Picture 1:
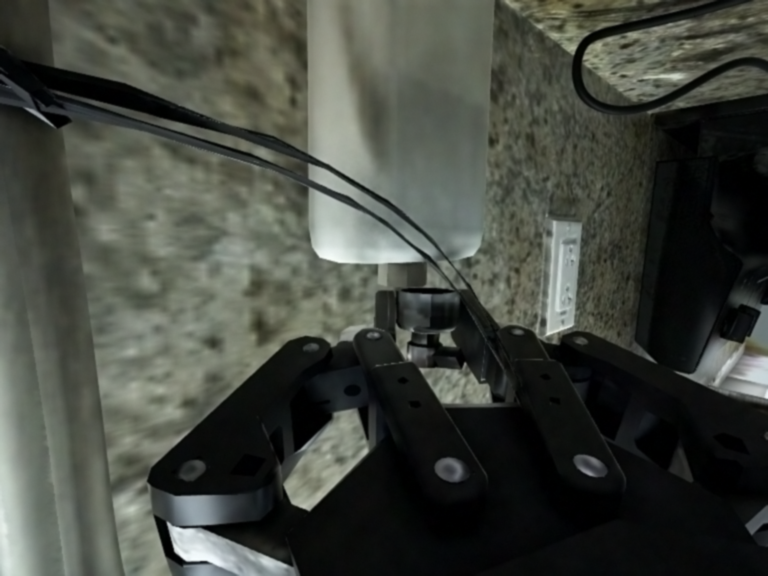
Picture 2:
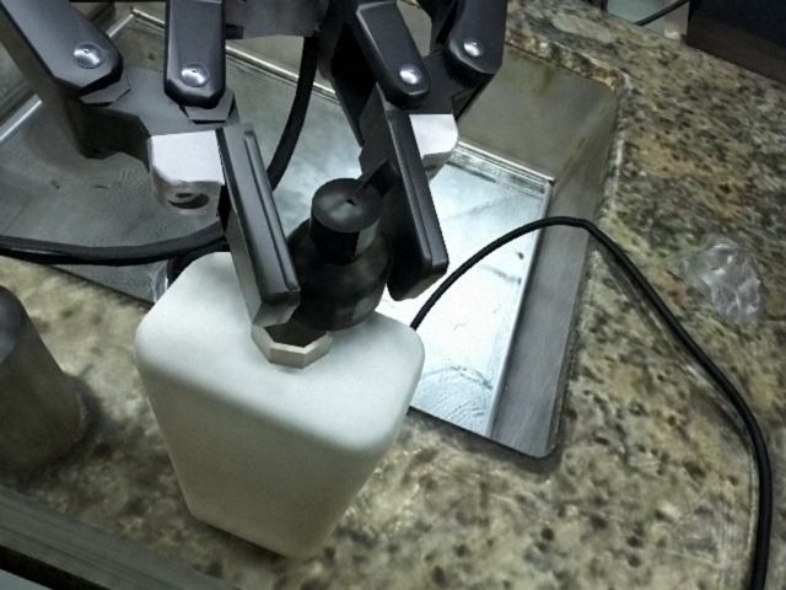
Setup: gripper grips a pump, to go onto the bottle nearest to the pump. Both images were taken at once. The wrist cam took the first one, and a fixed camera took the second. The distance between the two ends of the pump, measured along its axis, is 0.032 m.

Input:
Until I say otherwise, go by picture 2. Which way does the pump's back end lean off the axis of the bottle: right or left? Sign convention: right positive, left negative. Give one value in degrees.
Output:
-1
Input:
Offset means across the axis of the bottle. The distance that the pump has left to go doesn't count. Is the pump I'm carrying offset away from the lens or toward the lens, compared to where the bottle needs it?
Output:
It's offset away from the lens.
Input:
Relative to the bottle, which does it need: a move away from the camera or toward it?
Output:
toward
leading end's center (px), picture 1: (427, 289)
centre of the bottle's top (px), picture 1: (402, 284)
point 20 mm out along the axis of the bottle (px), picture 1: (400, 332)
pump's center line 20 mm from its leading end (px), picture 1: (425, 338)
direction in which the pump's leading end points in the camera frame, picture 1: [0.04, -0.99, -0.13]
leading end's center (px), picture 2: (331, 287)
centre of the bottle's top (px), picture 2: (296, 314)
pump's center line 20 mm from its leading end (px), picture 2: (341, 236)
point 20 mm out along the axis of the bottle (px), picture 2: (302, 266)
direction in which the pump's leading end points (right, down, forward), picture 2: [-0.19, 0.50, 0.84]
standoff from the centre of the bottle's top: 1 mm
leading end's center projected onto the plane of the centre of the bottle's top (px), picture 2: (331, 290)
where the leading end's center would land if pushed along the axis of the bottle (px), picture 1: (427, 285)
